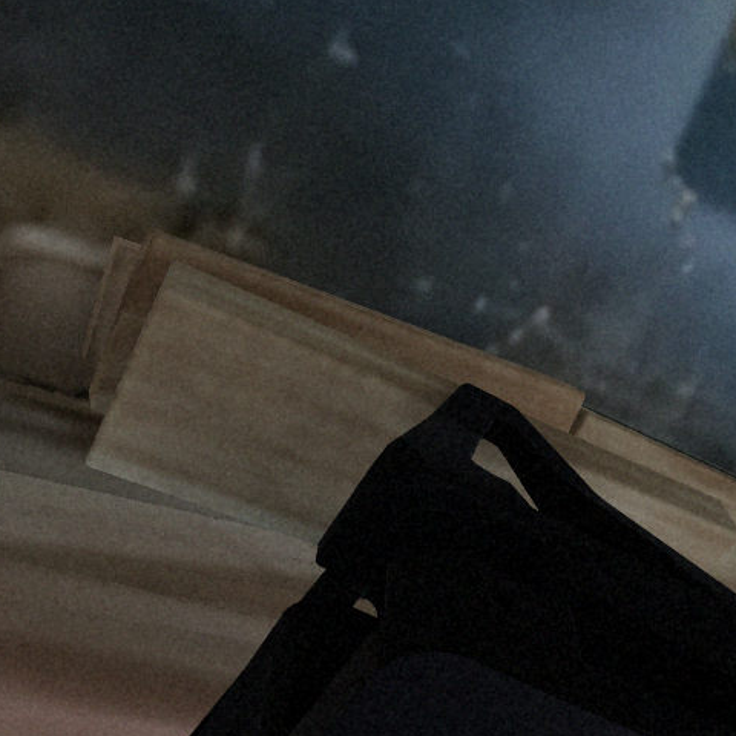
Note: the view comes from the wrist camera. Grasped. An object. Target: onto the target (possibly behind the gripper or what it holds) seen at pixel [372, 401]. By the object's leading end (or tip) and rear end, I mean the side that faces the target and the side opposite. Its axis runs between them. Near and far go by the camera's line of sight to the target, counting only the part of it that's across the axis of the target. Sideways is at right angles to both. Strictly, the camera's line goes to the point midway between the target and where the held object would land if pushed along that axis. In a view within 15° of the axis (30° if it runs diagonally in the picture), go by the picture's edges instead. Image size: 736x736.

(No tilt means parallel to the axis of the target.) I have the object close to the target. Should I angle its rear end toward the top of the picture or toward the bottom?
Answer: Top
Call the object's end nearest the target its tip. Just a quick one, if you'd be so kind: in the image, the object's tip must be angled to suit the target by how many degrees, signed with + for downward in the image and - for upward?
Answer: +22°
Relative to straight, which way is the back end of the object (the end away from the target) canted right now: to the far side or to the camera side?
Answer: Camera side
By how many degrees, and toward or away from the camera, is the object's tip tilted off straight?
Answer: 3 degrees, away from the camera.
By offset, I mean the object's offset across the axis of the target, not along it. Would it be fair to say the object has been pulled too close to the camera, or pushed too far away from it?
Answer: pulled
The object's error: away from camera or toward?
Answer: Toward the camera.
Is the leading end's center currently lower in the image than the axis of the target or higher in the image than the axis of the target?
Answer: Lower
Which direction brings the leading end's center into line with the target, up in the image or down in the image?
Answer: Up
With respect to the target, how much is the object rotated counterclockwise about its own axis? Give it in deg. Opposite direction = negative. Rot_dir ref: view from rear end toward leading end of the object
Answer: -1
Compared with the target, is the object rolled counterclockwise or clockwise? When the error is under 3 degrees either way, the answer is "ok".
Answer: ok
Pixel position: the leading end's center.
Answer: [428, 465]
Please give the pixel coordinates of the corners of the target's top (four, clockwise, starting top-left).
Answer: [153, 232], [589, 393], [528, 522], [87, 412]
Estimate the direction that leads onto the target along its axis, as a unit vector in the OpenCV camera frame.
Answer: [-0.37, -0.30, 0.88]
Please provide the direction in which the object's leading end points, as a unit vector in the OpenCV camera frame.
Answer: [-0.05, -0.52, 0.85]
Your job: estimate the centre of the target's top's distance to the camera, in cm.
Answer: 22.2 cm
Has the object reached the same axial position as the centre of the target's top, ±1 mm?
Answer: No
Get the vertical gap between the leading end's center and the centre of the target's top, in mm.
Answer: 41.4 mm
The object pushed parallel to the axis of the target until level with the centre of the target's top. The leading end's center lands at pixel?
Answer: [365, 405]
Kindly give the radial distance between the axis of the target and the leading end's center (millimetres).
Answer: 2.3 mm
